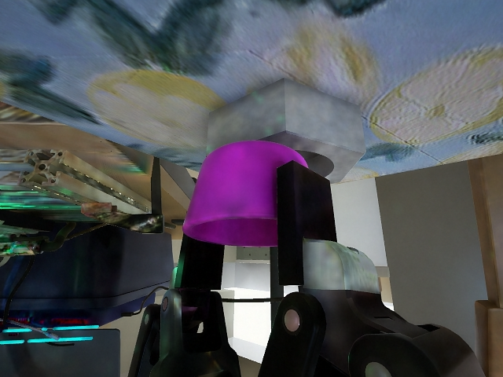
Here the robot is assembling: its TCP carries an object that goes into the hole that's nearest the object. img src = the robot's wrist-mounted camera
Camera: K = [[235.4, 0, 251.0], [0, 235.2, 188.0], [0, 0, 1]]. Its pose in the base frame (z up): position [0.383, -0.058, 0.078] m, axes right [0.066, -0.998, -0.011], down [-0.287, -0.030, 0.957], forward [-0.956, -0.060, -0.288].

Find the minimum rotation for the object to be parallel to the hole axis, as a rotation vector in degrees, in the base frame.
[1, -6, 0]

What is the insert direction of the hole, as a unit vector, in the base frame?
[0.00, 0.00, -1.00]

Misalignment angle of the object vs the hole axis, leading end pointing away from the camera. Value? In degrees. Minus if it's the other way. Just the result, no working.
+6.3

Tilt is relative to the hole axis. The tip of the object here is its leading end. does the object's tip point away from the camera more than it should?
yes

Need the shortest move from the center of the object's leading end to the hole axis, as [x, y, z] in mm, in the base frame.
[-25.3, -18.6, 0.0]

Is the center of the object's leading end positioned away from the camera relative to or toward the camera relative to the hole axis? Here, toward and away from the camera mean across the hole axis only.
Toward

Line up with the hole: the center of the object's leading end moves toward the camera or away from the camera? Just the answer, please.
Away

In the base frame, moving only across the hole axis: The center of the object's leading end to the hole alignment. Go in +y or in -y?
-y

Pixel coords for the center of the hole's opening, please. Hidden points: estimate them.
x=282, y=171

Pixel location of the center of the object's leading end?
x=254, y=165

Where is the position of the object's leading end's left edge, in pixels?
x=207, y=166

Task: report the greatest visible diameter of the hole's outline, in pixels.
101 px

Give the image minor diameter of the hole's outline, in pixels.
36 px

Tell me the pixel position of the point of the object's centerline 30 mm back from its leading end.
x=253, y=226

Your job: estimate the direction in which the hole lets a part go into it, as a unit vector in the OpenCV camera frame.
[0.01, -0.96, 0.29]

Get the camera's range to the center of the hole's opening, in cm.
14.3 cm

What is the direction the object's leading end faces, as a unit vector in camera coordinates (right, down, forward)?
[0.02, -0.92, 0.39]

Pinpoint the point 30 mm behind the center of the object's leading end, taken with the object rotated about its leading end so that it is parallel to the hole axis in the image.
x=254, y=227

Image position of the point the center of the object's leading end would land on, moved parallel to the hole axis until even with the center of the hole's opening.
x=254, y=152
